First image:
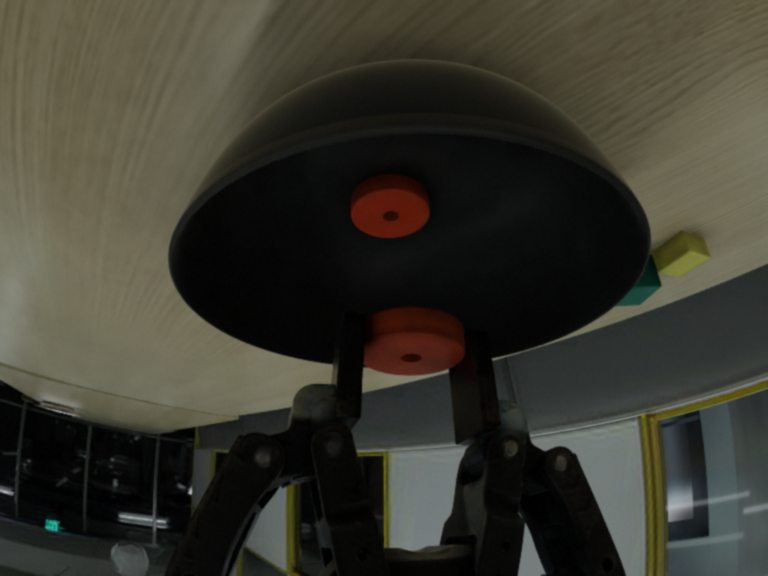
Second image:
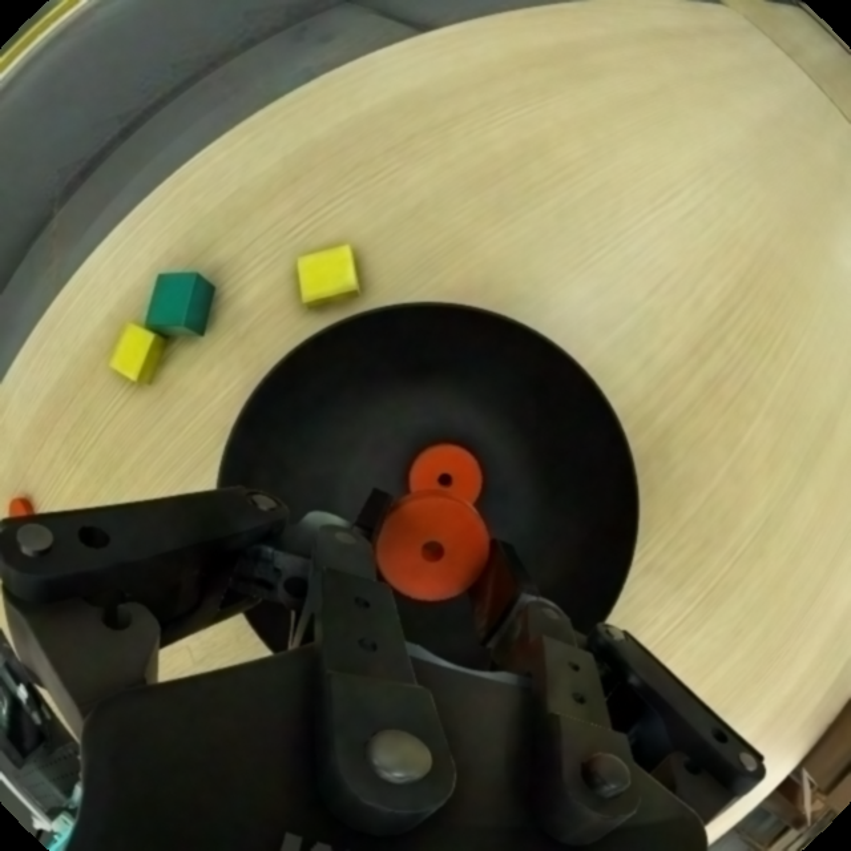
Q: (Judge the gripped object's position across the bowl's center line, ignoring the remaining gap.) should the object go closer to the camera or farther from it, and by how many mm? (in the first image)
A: farther from the camera, 1.5 mm

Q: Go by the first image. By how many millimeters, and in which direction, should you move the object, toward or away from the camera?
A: 1.5 mm away from the camera

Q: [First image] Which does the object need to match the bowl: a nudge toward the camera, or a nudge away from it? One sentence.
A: It needs a nudge away from the camera.

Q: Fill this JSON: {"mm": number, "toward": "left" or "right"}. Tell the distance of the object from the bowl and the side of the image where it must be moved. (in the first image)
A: {"mm": 0.8, "toward": "right"}

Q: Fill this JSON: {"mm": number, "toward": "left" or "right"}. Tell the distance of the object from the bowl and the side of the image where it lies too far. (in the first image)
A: {"mm": 0.8, "toward": "left"}

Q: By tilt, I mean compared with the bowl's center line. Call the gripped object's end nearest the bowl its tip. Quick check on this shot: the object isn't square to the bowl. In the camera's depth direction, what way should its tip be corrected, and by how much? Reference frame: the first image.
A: Toward the camera, 7°

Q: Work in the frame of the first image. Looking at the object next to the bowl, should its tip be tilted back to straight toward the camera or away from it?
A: Its tip should be tilted back toward the camera.
